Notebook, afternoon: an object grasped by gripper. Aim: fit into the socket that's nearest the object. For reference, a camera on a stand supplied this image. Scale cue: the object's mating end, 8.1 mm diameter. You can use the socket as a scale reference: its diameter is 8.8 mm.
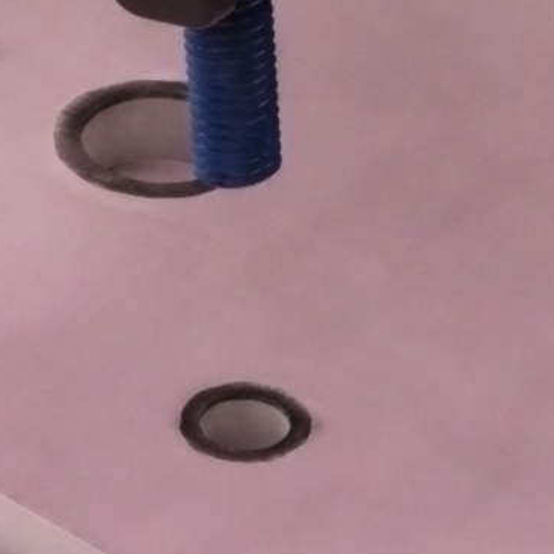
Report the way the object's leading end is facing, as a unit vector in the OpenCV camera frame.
[0.06, 0.84, 0.55]
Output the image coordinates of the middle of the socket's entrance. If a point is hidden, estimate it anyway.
(245, 421)
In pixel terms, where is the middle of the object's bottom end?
(237, 168)
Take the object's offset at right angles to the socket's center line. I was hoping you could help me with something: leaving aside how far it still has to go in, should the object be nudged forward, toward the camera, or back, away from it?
back
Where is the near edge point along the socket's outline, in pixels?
(243, 450)
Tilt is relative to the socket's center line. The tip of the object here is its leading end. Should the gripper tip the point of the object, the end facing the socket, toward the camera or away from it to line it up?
Away from it
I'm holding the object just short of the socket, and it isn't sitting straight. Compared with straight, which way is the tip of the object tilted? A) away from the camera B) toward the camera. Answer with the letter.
B
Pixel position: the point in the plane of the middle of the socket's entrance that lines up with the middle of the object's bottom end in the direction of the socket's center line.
(222, 460)
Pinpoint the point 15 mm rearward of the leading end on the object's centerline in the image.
(228, 22)
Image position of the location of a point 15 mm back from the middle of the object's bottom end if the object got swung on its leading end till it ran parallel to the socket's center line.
(245, 30)
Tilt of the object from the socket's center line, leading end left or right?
Right
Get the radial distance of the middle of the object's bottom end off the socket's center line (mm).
6.5 mm
